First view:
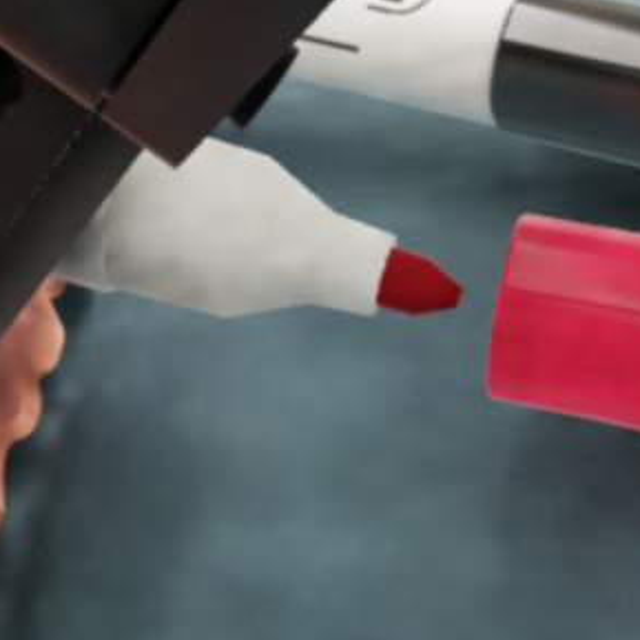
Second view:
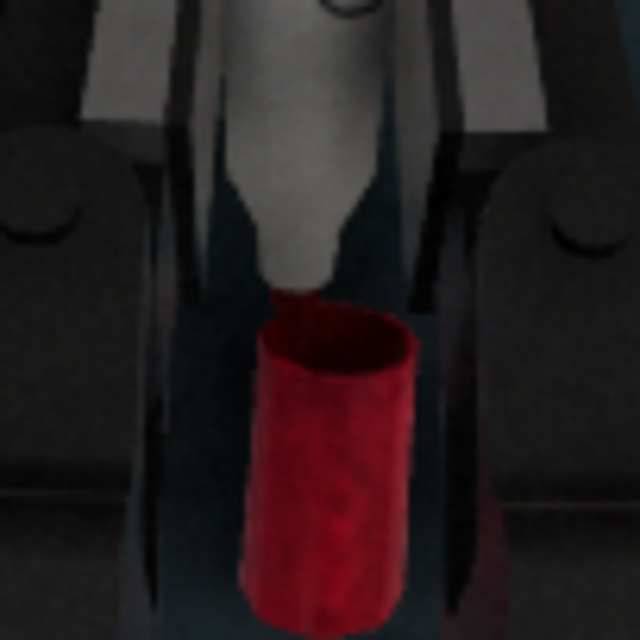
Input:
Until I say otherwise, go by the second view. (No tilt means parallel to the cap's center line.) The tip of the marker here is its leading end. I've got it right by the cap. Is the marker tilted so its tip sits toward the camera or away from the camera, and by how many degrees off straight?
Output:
Tip away from the camera, 7.0°
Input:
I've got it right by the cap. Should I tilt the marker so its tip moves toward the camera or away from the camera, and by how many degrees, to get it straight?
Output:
Tip toward the camera, 7.0°
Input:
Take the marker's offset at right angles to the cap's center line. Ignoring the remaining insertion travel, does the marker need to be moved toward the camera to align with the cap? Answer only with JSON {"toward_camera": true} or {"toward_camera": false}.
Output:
{"toward_camera": false}
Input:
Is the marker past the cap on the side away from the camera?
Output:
No
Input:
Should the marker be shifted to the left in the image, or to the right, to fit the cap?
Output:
It should be shifted to the right.
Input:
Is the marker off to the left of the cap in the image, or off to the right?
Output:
It's off to the left.
